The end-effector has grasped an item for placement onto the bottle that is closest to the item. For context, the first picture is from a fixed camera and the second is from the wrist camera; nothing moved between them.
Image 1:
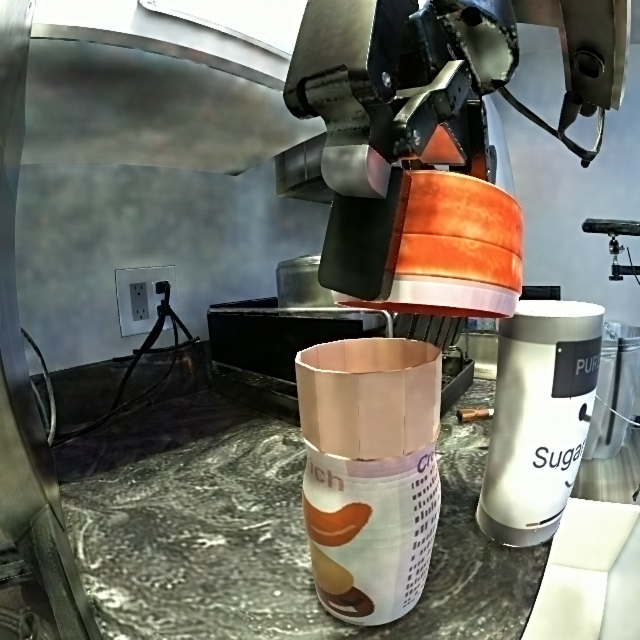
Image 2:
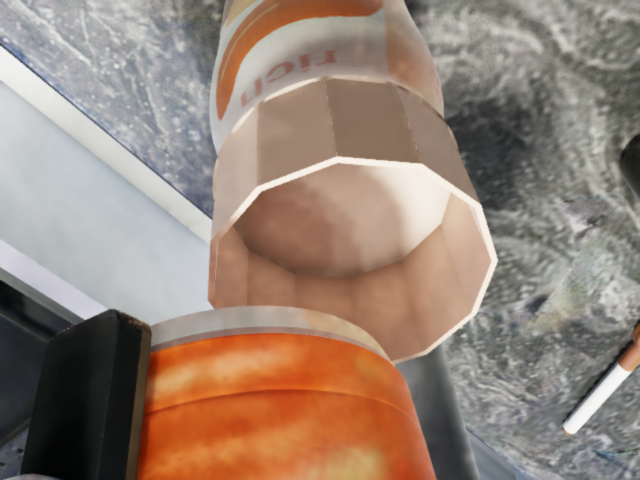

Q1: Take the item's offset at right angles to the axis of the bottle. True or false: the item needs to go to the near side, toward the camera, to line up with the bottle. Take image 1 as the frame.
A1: False

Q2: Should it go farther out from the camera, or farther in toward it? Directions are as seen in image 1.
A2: Farther out from the camera, 19.3 mm.

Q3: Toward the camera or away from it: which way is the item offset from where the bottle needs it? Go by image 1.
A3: Toward

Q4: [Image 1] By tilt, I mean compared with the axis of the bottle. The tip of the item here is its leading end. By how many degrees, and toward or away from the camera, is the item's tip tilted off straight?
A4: 8.7 degrees, toward the camera.

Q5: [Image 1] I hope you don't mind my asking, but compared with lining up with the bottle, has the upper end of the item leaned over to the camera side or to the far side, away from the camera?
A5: Far side

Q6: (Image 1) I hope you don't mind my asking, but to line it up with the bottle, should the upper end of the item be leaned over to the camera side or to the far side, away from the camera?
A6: Camera side

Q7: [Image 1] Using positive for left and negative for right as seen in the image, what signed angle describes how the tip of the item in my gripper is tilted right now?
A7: 6.9°

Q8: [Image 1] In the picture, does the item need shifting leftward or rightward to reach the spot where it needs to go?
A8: It needs shifting leftward.

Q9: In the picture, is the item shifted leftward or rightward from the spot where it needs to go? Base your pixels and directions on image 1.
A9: It's shifted rightward.
